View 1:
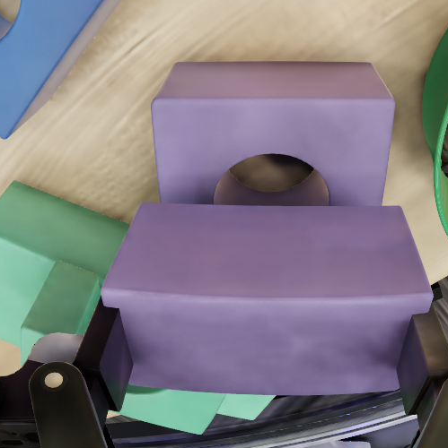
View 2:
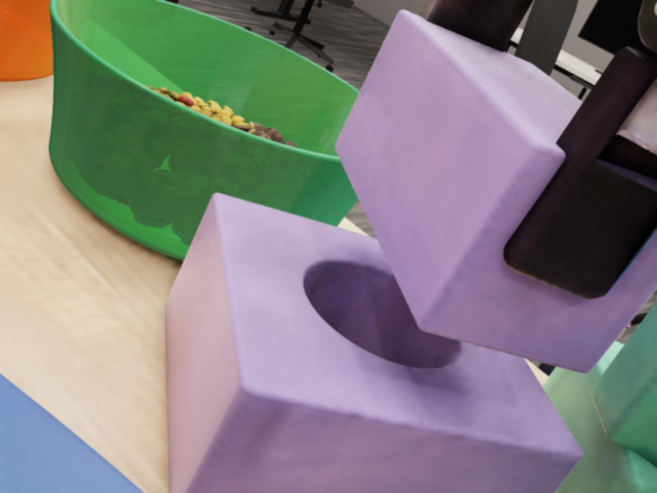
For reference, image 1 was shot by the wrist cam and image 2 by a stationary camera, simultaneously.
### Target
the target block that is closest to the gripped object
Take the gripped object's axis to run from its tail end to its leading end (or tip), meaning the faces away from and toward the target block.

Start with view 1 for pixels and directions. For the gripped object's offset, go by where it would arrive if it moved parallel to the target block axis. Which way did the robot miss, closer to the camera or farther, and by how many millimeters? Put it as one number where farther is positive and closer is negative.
+5 mm
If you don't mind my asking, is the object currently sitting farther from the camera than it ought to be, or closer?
farther
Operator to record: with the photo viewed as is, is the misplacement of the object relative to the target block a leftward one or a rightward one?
Leftward
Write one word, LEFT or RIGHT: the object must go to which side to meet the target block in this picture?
RIGHT
